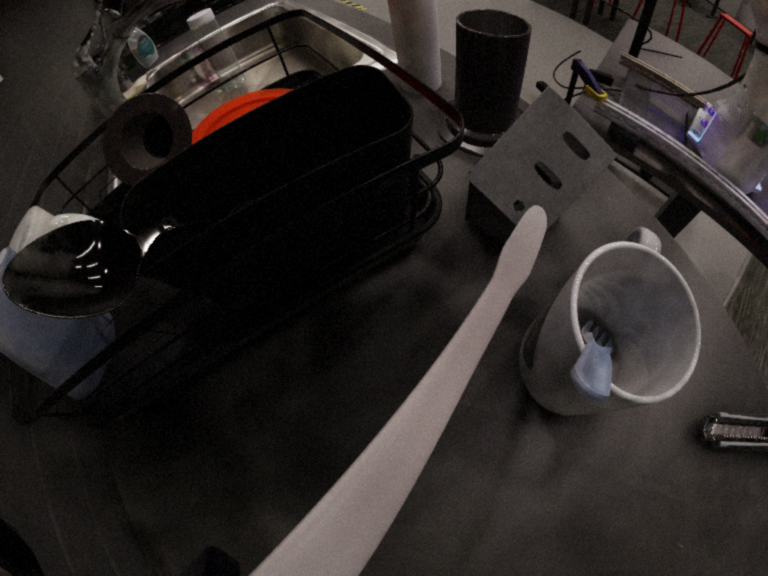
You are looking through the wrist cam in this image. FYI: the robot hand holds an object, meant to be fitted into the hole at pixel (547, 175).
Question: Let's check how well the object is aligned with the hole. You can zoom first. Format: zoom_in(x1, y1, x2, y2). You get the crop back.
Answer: zoom_in(480, 130, 620, 270)
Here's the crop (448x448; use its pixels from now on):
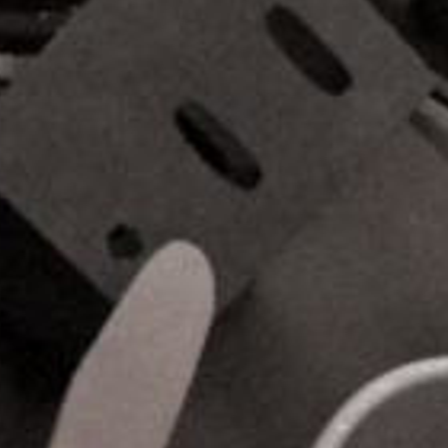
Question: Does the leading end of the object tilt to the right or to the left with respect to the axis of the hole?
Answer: right
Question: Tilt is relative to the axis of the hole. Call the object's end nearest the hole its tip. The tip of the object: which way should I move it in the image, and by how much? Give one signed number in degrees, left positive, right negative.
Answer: 15.7°
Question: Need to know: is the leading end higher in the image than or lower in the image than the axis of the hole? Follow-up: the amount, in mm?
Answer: lower, 18.3 mm
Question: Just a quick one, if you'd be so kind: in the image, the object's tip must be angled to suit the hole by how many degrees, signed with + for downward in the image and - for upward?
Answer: +13.8°
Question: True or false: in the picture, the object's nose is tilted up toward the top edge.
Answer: True
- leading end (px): (197, 253)
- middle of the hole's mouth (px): (217, 146)
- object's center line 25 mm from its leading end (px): (172, 307)
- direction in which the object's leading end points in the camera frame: [0.54, -0.51, 0.67]
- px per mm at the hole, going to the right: 5.5
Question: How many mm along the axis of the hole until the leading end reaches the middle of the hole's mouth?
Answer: Can't tell exactly when looking along the axis: probably 0 to 19 mm. A look from the side would help.
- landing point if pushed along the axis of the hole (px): (188, 245)
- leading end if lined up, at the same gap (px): (228, 148)
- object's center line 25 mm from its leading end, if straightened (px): (221, 275)
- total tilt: 21.2 degrees
